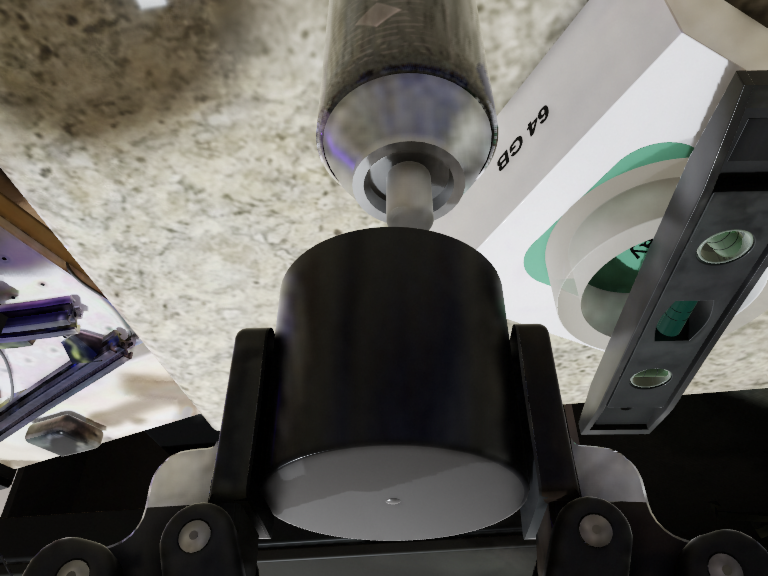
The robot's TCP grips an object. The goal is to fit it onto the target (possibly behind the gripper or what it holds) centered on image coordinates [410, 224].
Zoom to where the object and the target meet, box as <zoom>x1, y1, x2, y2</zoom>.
<zoom>260, 80, 640, 460</zoom>
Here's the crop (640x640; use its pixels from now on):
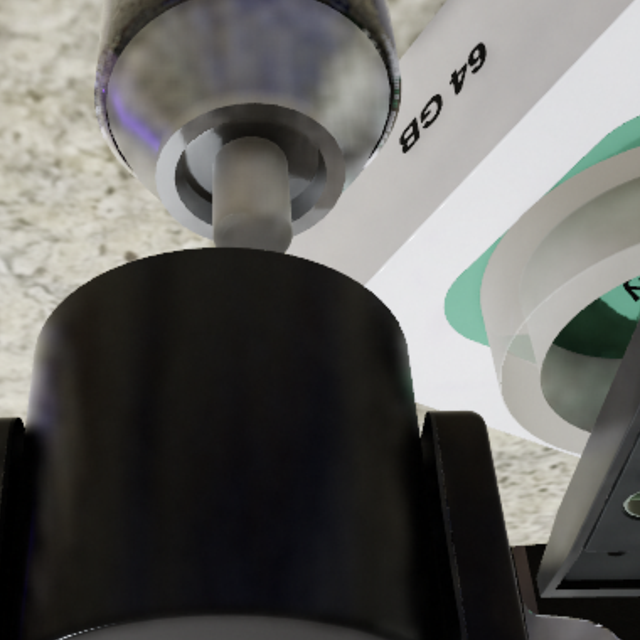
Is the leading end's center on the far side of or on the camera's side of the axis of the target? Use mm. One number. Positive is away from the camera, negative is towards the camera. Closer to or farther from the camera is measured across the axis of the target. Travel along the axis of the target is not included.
1.7
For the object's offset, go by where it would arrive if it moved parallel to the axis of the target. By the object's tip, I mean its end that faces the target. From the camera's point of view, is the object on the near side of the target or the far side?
The far side.
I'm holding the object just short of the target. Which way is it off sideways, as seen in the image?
Left.
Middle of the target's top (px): [252, 242]
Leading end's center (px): [221, 372]
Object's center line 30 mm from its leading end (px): [222, 571]
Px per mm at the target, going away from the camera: 4.7
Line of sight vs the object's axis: 53°
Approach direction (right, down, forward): [0.00, -0.78, 0.62]
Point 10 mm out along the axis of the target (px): [254, 292]
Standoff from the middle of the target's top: 23.0 mm
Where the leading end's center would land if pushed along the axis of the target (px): [219, 251]
